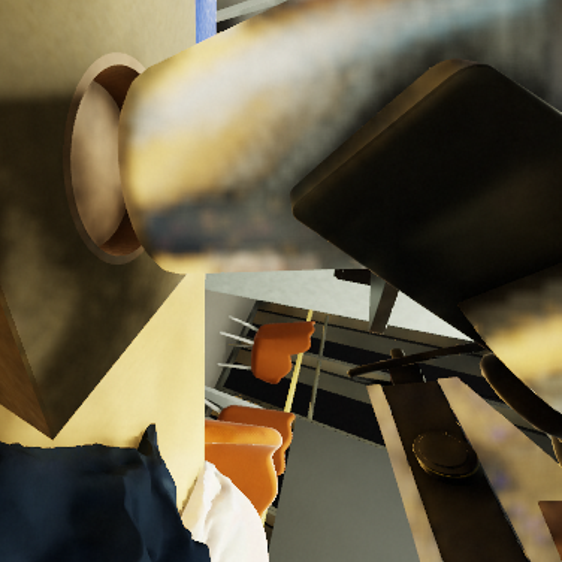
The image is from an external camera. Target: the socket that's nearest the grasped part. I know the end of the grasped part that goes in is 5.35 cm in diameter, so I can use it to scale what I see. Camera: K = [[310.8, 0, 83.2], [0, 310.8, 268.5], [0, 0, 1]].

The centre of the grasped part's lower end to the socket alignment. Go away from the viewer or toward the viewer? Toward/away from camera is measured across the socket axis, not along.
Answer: away
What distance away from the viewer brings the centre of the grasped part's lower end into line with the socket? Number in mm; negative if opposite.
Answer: 6
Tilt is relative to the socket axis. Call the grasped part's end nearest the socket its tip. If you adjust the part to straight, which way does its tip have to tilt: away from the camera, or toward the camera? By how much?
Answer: Away from the camera, 6 degrees
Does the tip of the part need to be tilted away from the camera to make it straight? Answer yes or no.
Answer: yes
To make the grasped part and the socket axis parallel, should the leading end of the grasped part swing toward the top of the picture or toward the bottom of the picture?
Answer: up
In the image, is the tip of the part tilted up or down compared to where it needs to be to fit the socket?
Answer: down
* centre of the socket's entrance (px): (129, 168)
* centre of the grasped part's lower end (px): (156, 180)
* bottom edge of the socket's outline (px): (128, 254)
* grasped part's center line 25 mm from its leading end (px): (256, 157)
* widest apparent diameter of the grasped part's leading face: 182 px
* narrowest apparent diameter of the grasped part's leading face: 65 px
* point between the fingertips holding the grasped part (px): (307, 90)
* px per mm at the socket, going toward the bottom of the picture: 3.3
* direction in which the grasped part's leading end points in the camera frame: [-0.82, 0.06, 0.58]
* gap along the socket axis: 12 mm
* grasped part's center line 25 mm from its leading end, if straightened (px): (254, 178)
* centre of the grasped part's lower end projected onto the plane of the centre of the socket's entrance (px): (119, 181)
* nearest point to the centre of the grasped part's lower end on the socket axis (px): (165, 166)
